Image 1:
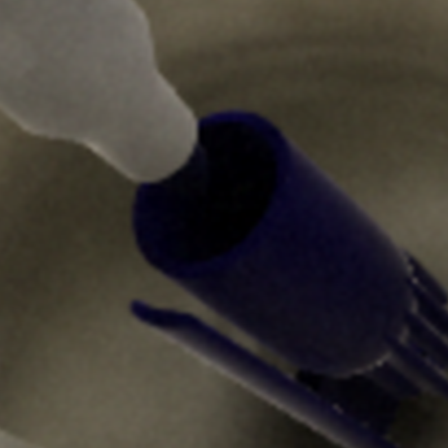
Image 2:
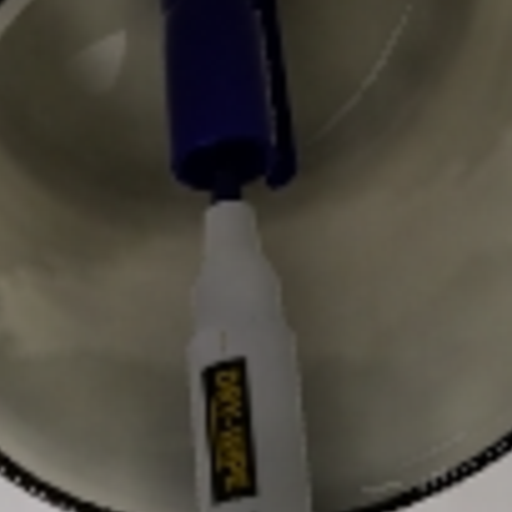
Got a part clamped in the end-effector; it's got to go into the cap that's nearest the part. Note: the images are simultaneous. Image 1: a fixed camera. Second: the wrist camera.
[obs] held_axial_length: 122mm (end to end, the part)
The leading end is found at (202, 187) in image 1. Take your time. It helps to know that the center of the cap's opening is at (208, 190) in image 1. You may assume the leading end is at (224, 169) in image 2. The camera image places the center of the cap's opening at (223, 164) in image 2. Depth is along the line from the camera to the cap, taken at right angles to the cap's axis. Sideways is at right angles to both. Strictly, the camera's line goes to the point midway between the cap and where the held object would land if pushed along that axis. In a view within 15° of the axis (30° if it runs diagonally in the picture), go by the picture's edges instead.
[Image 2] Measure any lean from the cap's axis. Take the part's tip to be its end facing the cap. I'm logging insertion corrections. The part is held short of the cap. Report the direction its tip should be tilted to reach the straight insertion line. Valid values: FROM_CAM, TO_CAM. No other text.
TO_CAM
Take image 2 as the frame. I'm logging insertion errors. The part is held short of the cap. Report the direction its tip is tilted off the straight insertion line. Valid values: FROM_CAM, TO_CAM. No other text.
FROM_CAM
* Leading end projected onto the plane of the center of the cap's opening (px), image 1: (208, 191)
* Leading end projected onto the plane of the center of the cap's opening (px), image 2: (224, 164)
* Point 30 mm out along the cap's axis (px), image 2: (242, 355)
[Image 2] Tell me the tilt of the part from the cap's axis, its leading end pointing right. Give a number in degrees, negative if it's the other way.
0
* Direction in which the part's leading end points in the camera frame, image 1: [0.45, 0.53, 0.72]
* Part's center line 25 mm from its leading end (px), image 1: (36, 24)
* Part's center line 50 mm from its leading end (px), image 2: (253, 486)
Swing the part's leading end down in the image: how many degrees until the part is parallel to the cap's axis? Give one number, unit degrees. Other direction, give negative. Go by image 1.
-4
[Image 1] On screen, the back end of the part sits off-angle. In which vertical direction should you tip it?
Down
